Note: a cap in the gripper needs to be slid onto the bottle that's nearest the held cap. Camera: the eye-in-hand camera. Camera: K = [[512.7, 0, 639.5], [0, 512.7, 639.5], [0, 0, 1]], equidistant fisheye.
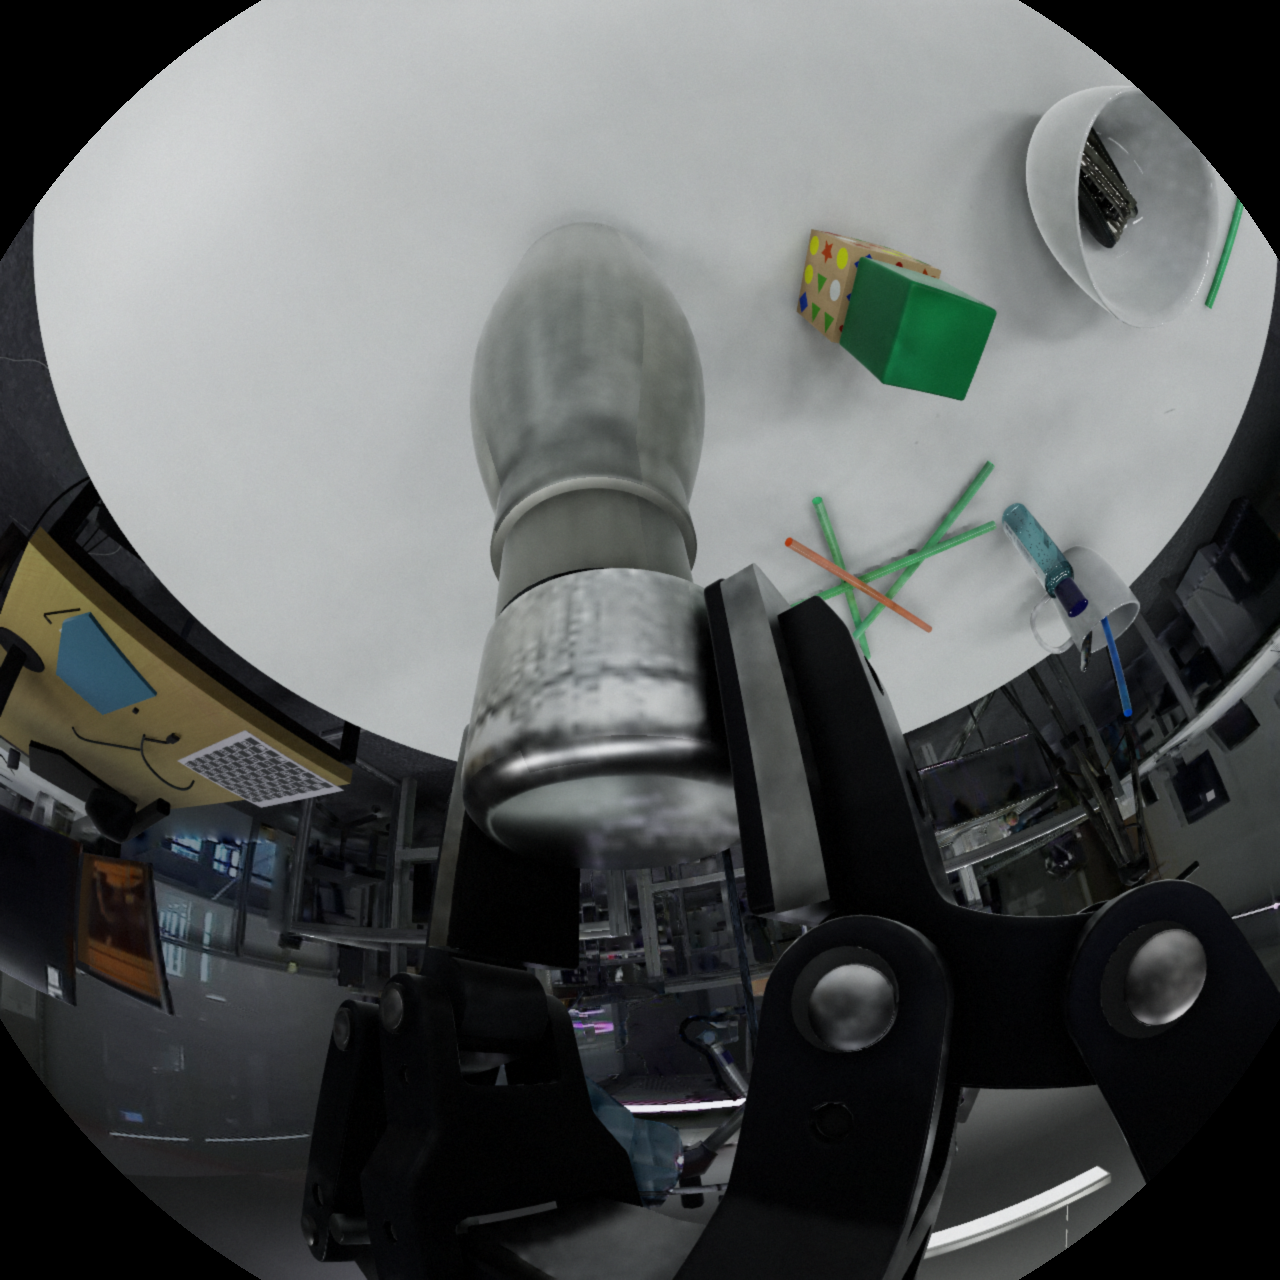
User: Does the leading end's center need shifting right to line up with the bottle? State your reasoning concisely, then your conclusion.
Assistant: Leading end at (617, 664), bottle at (598, 644)
Gap along the axis ≈ 3.7 mm
Pushed straight on, it lands at (615, 644)
Its miss has a component of 16.7 px right
Scale that way ≈ 6.58 px/mm
Offset = 16.7 / 6.58 = 2.5 mm
Answer: No
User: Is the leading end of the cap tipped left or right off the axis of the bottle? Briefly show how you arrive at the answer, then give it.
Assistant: Leading end at (617, 664)
20 mm back along its center line: (620, 786)
If it were straight, that would be at (628, 791)
The difference has a component of 8.4 px left
At about 7.91 px/mm, that's 8.4 / 7.91 = 1.1 mm
Its rear end leans asin(1.1 / 20) = 3° that way, so its leading end points right
Answer: Right
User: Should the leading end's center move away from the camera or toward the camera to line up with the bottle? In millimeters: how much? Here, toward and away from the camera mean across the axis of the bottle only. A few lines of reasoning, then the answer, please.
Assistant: Leading end at (617, 664), bottle at (598, 644)
Gap along the axis ≈ 3.7 mm
Pushed straight on, it lands at (615, 644)
Its miss has a component of 1.2 px away from the camera
Scale that way ≈ 4.01 px/mm
Offset = 1.2 / 4.01 = 0.3 mm
Answer: Toward, 0.3 mm
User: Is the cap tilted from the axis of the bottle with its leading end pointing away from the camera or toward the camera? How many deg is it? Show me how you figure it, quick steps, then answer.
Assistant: If it were straight, the cap would be seen about 55° from end-on
It's seen about 50° from end-on
Its rear end leans 55 - 50 = 5° toward the camera, so its leading end points away from the camera
Answer: Away, 5°
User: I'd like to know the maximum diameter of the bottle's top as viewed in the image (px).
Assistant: 212 px
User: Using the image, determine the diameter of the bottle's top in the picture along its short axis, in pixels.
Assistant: 132 px
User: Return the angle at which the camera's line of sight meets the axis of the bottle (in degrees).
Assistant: 52°
